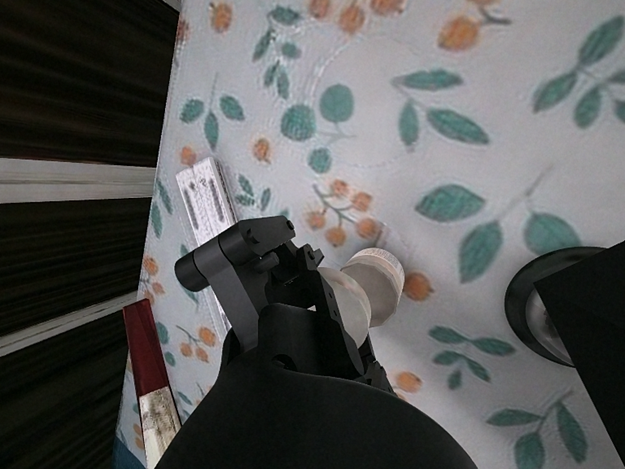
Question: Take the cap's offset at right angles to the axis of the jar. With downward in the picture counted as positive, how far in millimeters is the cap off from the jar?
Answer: -2.9 mm

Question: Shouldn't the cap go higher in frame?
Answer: No

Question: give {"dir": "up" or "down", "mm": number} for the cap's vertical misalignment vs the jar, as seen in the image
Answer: {"dir": "up", "mm": 2.9}

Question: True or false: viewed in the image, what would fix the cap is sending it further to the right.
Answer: True

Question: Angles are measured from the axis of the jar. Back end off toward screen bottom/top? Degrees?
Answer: Toward screen bottom, 8°

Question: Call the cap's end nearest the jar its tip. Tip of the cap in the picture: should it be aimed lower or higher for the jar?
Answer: lower

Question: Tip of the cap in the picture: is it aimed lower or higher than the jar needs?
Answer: higher

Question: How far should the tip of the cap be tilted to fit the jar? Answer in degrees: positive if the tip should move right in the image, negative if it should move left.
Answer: +6°

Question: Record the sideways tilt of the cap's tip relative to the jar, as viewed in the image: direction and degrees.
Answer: Left, 6°
